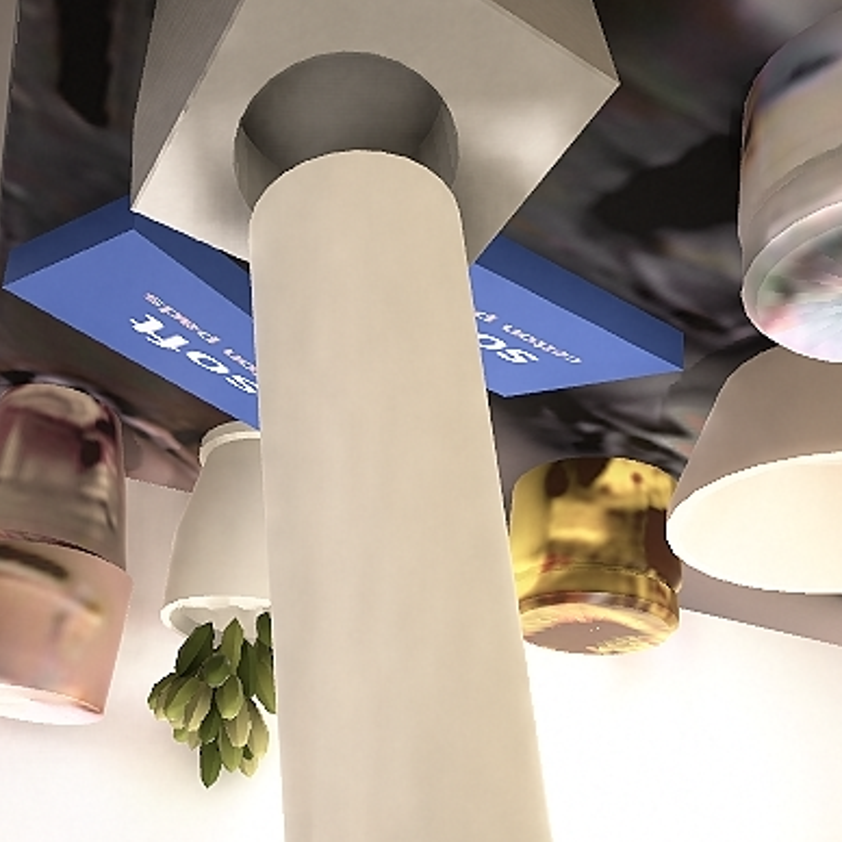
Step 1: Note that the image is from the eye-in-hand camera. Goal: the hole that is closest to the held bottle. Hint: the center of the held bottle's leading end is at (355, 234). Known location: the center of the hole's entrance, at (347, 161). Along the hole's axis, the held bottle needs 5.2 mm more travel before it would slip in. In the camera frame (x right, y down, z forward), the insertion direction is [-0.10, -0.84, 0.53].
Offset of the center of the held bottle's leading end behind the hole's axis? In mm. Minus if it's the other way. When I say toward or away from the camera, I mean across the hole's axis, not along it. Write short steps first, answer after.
Leading end at (355, 234), hole at (347, 161)
Gap along the axis ≈ 5.2 mm
Pushed straight in, it lands at (353, 217)
Its miss has a component of 56.6 px away from the viewer
Scale that way ≈ 4.47 px/mm
Offset = 56.6 / 4.47 = 12.7 mm
Final answer: 12.7
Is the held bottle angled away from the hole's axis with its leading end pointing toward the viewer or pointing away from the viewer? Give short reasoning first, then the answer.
Leading end at (355, 234)
50 mm back along its center line: (377, 448)
If it were straight, that would be at (376, 419)
The difference has a component of 31.4 px away from the viewer
At about 3.92 px/mm, that's 31.4 / 3.92 = 8.0 mm
Its back end leans asin(8.0 / 50) = 9° that way, so its leading end points toward the viewer
Final answer: Toward
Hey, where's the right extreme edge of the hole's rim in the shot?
(459, 148)
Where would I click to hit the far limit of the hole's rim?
(357, 254)
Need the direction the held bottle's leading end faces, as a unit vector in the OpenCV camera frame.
[-0.10, -0.92, 0.39]
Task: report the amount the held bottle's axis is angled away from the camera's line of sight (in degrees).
47
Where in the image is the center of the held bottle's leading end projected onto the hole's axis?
(349, 178)
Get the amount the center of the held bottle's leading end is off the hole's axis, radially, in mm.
12.7
